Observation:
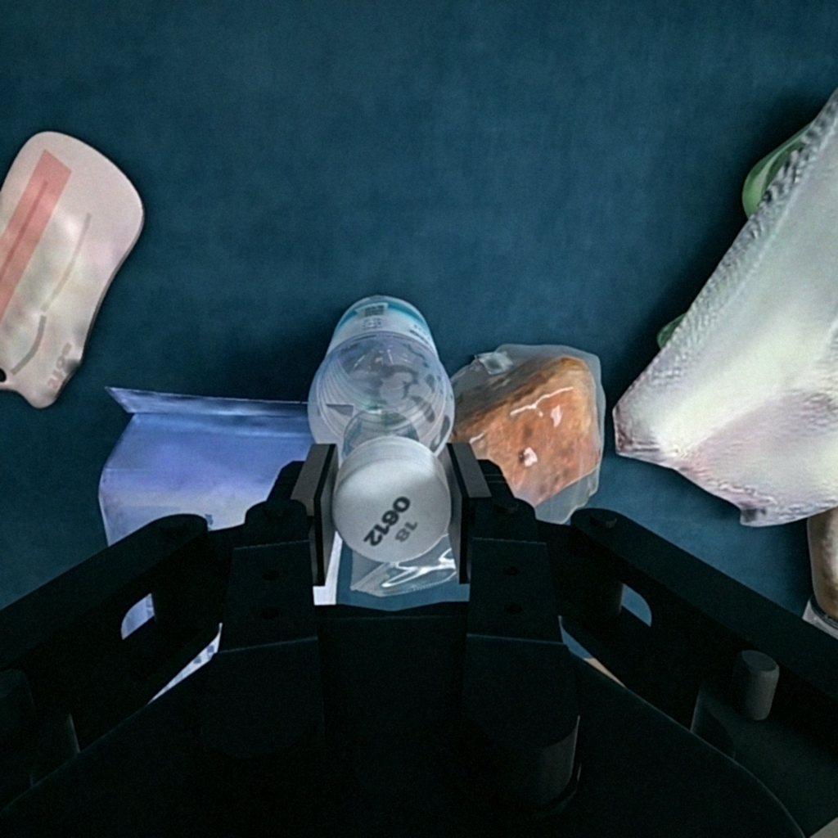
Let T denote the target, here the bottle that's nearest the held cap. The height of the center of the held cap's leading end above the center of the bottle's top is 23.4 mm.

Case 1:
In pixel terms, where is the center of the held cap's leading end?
(391, 484)
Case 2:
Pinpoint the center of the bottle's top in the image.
(380, 461)
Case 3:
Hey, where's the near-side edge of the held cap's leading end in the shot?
(391, 434)
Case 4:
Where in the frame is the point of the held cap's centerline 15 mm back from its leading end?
(391, 512)
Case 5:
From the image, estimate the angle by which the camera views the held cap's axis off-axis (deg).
28°
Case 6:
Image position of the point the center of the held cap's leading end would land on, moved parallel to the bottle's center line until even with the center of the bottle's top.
(390, 449)
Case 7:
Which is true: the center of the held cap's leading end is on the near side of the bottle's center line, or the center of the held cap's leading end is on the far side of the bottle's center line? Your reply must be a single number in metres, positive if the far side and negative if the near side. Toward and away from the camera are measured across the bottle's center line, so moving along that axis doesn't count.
-0.0041
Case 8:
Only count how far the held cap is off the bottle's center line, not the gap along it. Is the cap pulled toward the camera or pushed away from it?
pulled
